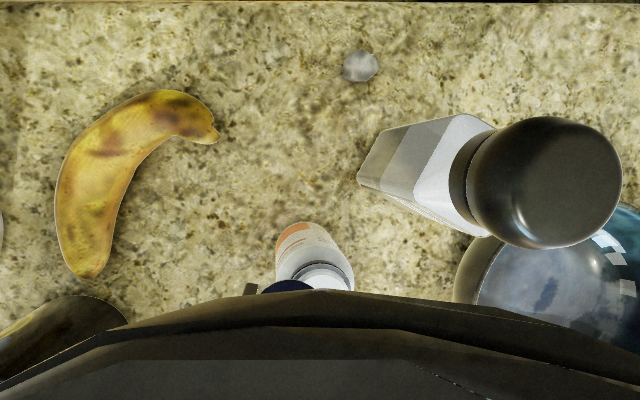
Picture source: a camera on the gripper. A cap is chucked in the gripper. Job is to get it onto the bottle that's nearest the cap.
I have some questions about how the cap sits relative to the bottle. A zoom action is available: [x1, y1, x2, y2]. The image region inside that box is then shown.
[170, 180, 390, 400]
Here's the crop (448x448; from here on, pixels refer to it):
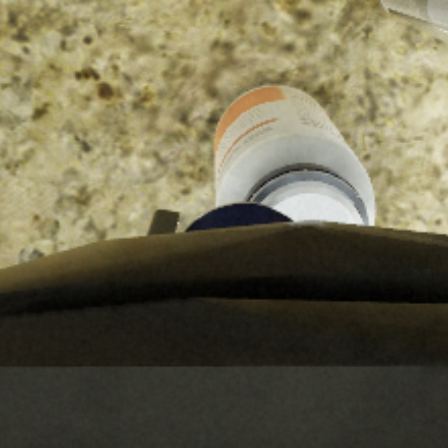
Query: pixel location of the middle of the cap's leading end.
[242, 280]
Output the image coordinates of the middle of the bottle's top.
[307, 243]
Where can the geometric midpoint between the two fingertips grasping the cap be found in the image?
[242, 257]
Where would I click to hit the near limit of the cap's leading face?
[224, 203]
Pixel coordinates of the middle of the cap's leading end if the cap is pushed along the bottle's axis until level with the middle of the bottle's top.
[239, 251]
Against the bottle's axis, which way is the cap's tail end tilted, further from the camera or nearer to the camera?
nearer
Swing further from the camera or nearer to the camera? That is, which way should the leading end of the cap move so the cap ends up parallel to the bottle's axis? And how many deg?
16° nearer
